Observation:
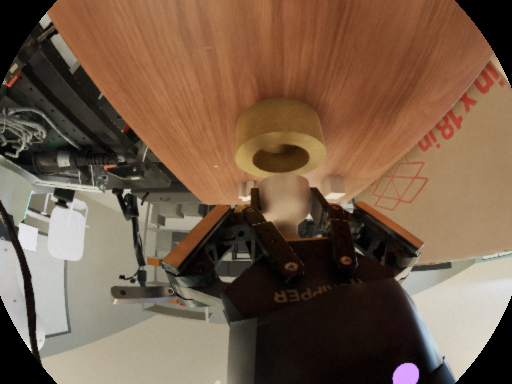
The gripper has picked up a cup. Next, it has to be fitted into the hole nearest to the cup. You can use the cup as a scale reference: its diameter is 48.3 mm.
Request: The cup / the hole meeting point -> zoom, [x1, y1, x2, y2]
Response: [200, 100, 360, 260]
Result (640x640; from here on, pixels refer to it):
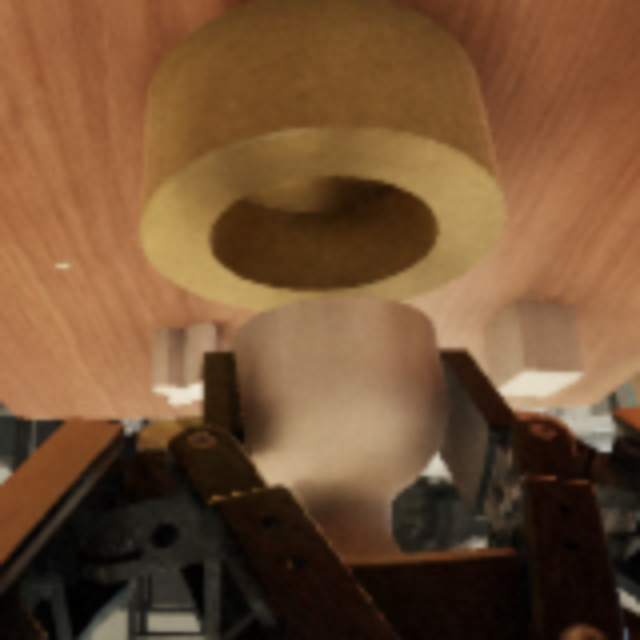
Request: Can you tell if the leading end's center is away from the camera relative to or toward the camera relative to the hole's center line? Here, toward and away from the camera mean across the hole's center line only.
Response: away
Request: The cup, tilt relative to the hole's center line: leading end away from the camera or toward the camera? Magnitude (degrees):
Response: 0 degrees
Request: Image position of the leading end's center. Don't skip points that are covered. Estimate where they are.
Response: (333, 339)
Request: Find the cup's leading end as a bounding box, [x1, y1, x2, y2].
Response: [231, 294, 435, 373]
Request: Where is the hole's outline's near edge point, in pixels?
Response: (319, 176)
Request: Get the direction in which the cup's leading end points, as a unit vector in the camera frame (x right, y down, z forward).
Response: [-0.01, -0.94, 0.34]
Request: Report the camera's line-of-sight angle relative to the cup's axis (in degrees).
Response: 68 degrees
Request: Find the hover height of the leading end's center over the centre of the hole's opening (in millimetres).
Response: 18 mm
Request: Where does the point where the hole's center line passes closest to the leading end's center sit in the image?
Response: (329, 317)
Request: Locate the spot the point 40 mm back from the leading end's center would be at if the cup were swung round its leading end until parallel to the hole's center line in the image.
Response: (342, 515)
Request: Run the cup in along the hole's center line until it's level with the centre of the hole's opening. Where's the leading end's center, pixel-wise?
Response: (328, 266)
